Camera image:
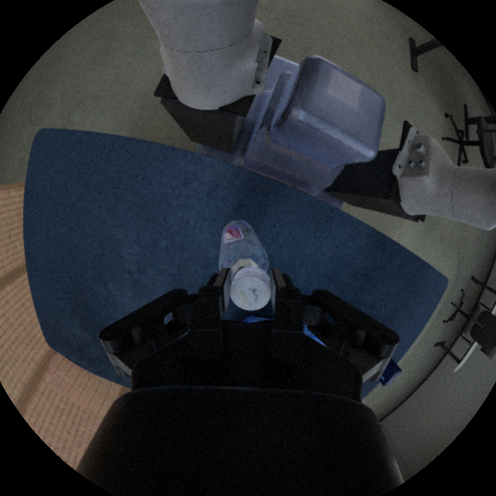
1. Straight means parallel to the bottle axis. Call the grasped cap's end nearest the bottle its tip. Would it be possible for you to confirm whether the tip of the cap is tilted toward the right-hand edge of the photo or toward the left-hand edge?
It is tilted toward the right-hand edge.
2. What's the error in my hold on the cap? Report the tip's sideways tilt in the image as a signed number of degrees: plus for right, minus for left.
11.8°
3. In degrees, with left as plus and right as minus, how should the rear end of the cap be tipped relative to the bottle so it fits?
-11.8°
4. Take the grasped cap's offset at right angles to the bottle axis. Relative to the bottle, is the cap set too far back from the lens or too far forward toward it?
Too far back from the lens, 1.6 mm.
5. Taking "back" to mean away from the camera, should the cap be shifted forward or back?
forward
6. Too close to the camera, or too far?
Too far.
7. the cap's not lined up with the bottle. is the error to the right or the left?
to the right
